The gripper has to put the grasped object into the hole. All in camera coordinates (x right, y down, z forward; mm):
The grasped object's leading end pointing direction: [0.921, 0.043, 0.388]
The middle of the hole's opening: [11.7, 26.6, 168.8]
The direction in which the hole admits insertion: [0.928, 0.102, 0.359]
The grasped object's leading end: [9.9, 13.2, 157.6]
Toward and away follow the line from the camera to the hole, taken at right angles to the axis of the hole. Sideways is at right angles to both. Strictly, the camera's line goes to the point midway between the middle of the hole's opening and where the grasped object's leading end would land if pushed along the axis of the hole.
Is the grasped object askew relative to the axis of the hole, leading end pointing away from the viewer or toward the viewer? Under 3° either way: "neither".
neither
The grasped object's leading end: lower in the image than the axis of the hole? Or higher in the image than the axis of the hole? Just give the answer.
Higher
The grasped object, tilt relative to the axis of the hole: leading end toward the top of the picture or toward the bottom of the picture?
Up
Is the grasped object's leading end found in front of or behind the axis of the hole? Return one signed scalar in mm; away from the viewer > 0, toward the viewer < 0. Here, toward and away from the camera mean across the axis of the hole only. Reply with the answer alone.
-10.8
